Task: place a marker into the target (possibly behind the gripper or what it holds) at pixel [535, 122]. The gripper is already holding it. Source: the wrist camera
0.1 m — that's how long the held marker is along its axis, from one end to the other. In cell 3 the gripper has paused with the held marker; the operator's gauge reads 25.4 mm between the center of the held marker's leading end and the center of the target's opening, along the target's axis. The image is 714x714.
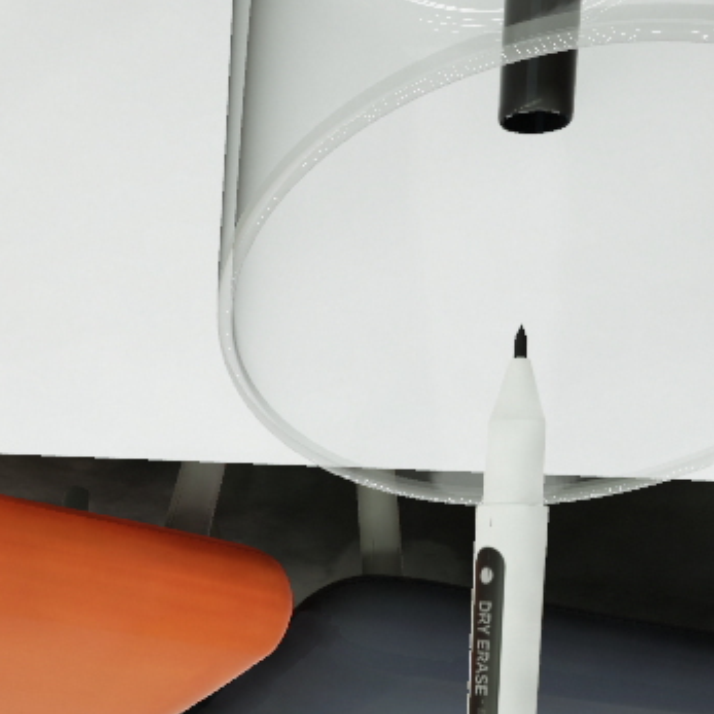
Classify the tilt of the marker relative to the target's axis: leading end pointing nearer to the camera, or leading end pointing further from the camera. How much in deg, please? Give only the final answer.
5° further
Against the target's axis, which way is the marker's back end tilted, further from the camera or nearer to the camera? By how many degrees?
5° nearer
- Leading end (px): [521, 322]
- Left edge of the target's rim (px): [502, 123]
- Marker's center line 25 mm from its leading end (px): [512, 501]
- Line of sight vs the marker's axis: 77°
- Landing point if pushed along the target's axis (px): [533, 123]
